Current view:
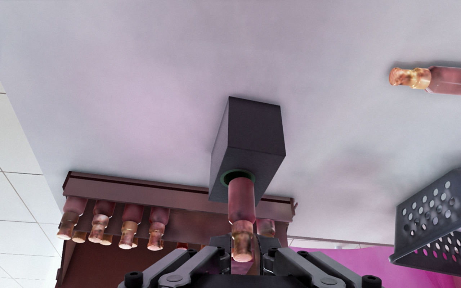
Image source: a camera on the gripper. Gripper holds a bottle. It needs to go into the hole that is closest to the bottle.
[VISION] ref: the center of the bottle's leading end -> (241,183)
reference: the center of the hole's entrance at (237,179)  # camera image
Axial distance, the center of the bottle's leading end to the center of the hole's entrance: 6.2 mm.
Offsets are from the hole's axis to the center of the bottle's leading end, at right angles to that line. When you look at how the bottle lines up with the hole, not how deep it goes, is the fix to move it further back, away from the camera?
Yes
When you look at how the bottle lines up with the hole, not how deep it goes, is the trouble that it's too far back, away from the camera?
No
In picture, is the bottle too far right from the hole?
Yes
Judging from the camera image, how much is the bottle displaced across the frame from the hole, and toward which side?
3 mm toward the right
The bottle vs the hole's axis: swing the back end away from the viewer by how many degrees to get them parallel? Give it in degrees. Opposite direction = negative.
1
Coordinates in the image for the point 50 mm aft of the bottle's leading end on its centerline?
(243,246)
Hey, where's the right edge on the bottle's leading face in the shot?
(253,183)
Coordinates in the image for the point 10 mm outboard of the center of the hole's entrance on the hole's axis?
(237,190)
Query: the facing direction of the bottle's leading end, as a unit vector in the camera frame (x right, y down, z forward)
[-0.01, -0.74, 0.67]
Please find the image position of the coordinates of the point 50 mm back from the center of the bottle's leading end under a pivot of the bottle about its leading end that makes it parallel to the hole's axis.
(241,247)
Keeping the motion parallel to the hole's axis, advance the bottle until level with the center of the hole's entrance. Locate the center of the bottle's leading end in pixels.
(241,176)
